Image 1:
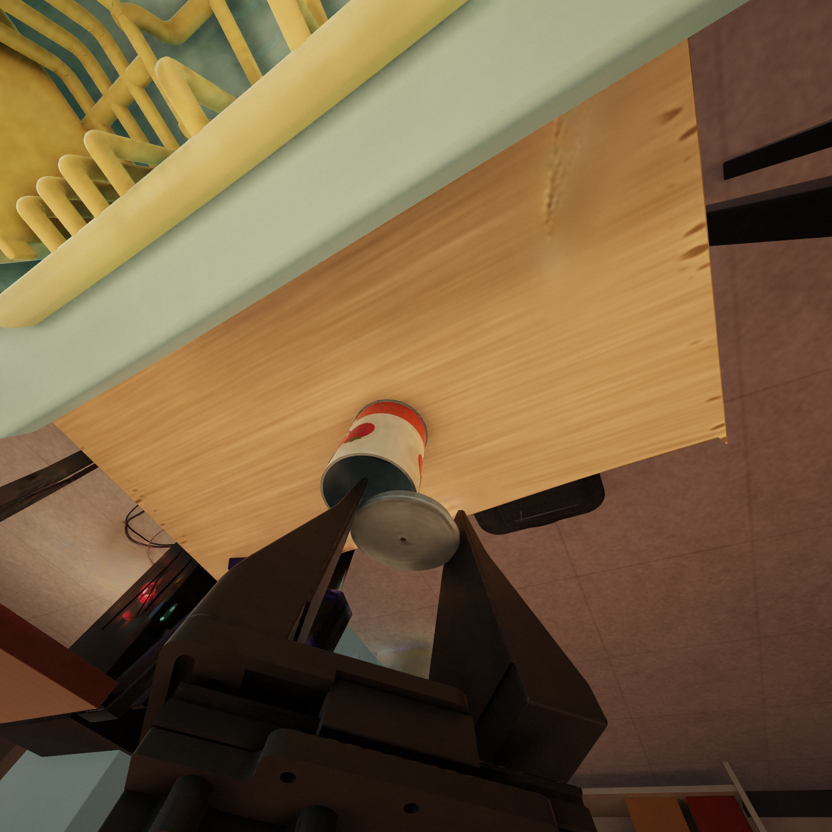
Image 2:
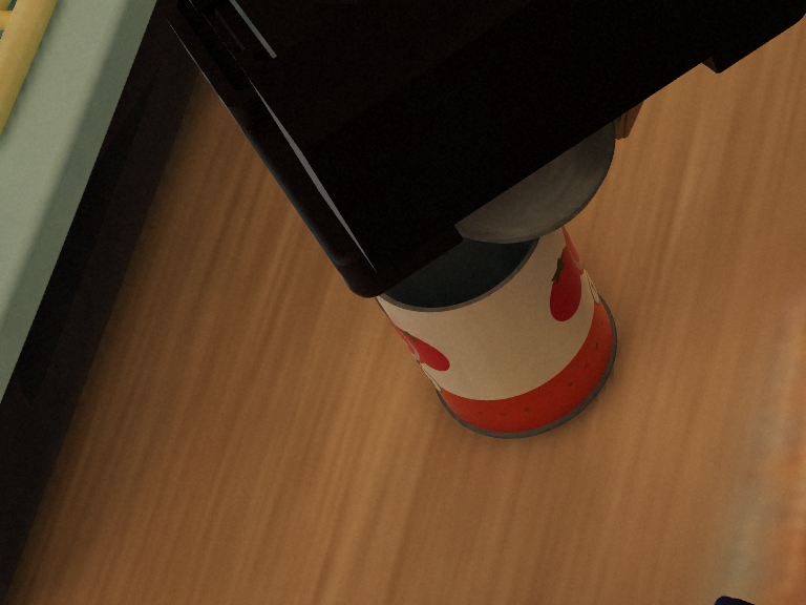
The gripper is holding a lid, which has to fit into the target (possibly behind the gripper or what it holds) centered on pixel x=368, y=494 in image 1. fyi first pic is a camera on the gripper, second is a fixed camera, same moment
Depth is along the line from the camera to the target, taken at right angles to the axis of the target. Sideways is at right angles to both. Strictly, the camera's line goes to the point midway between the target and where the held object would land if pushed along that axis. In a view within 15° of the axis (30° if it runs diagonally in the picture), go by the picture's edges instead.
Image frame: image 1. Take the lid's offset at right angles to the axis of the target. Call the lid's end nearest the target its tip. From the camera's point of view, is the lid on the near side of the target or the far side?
The far side.

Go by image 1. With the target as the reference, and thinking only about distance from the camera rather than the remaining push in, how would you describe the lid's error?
Further from the camera than the target

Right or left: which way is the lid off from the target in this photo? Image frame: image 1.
It's off to the right.

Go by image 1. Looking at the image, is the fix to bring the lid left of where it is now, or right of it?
The fix is to bring it left.

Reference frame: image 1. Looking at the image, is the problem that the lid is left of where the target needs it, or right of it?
It's right of it.

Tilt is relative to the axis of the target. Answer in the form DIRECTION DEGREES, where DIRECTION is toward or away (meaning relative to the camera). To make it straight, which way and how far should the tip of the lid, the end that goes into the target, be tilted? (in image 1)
away 6

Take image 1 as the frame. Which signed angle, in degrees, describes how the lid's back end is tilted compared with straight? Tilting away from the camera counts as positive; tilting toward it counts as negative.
+6°

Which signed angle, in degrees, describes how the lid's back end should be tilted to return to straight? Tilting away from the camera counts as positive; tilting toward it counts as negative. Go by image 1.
-6°
